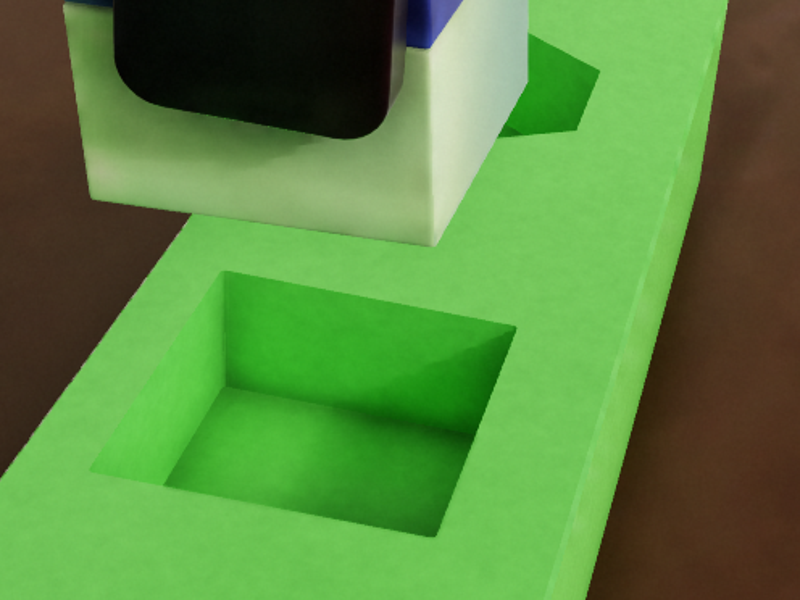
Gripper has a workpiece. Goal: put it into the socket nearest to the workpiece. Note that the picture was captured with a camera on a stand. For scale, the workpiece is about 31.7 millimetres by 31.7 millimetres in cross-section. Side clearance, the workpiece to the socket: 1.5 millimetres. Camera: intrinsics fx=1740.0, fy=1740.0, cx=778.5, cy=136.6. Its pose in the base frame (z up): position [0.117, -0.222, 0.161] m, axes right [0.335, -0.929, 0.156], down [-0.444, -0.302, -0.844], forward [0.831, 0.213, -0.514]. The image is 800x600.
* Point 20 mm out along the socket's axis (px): (324, 239)

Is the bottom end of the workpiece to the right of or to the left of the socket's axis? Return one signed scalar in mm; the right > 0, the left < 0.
-0.2
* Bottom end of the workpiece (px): (325, 138)
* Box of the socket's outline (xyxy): [87, 269, 518, 538]
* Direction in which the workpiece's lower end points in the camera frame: [-0.08, 0.86, 0.50]
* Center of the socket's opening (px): (319, 393)

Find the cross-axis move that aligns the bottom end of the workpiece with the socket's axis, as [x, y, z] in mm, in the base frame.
[0.7, 0.2, 0.0]

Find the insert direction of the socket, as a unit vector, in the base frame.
[0.00, 0.00, -1.00]
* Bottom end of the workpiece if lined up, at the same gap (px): (326, 134)

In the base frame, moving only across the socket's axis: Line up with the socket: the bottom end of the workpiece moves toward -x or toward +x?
+x

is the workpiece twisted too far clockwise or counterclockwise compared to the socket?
clockwise

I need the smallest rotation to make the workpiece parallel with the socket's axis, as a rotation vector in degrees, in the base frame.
[5, 0, 0]

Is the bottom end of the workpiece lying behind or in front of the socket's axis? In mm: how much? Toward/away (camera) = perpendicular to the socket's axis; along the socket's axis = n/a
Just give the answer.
In front, 0.7 mm

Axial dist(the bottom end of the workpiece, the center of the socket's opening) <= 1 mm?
No
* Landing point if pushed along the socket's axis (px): (318, 397)

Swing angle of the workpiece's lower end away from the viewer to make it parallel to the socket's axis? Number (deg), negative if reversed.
2.2

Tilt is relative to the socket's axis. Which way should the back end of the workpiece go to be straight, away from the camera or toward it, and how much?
Toward the camera, 2.2 degrees.
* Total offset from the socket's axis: 0.7 mm
